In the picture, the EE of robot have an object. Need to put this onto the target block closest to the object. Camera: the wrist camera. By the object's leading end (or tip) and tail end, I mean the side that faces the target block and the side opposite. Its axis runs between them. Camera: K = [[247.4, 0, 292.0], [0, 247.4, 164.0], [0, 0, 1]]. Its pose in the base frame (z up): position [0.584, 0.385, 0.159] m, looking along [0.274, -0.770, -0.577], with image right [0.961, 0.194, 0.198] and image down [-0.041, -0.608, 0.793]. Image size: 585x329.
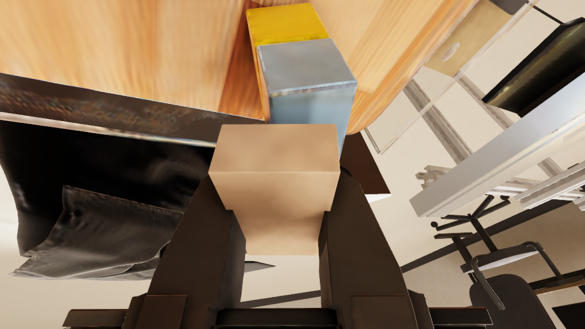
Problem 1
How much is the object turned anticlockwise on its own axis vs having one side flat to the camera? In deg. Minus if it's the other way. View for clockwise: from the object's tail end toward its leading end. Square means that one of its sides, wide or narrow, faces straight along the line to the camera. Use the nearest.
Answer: 3

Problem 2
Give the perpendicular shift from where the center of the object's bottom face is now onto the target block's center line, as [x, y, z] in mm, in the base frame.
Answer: [13.7, 0.3, 0.0]

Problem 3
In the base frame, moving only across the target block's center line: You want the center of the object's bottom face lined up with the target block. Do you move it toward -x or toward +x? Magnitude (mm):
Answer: 13.7 mm +x

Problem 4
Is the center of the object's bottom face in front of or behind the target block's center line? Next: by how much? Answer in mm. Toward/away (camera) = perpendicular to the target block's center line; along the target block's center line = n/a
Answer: 4.6 mm in front

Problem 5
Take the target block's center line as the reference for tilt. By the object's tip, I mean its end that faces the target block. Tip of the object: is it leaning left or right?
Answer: Right.

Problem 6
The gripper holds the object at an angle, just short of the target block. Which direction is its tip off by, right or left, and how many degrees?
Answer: Right, 12 degrees

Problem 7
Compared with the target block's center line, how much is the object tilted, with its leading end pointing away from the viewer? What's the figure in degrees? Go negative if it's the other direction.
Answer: 2

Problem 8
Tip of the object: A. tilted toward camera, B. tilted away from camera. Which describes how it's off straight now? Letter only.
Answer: B

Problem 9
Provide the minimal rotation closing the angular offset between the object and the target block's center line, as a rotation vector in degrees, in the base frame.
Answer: [-2, 12, 0]

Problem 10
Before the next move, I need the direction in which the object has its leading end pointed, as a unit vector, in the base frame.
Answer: [0.20, 0.03, -0.98]

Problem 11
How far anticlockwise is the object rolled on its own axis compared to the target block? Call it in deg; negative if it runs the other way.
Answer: 0
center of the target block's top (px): [309, 150]
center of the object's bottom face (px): [283, 185]
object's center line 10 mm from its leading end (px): [282, 211]
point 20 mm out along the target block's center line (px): [323, 193]
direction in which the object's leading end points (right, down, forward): [0.01, -0.80, 0.59]
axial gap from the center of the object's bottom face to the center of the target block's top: 15.2 mm
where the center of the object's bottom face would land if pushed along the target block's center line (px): [276, 152]
